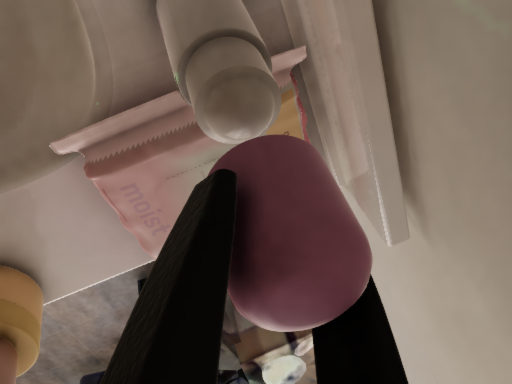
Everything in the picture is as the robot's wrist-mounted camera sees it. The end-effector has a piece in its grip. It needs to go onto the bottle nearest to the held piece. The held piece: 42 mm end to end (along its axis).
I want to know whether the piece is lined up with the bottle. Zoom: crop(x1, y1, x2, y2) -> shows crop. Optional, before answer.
crop(160, 30, 400, 270)
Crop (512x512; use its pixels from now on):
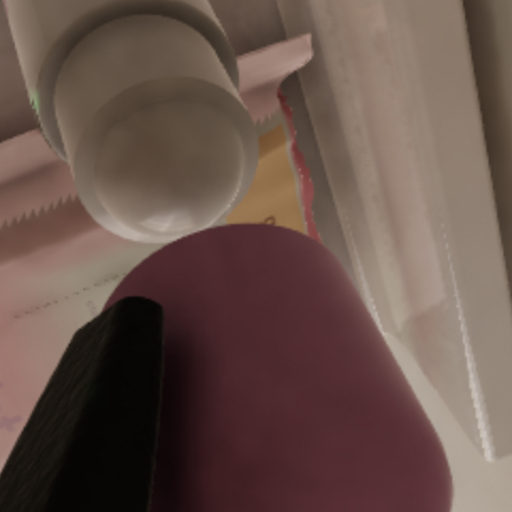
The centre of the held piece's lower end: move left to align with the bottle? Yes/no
No
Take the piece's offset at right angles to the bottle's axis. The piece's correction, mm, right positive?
2 mm
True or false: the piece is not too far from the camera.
False
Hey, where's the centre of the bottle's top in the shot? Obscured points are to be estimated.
x=183, y=201
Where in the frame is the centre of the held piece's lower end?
x=226, y=336
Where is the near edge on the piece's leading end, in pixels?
x=184, y=234
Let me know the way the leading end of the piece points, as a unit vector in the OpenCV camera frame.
[-0.24, -0.62, 0.75]
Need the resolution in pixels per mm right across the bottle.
6.5
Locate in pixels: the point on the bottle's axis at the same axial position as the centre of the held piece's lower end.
x=230, y=315
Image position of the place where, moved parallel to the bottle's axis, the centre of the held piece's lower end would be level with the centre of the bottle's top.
x=180, y=221
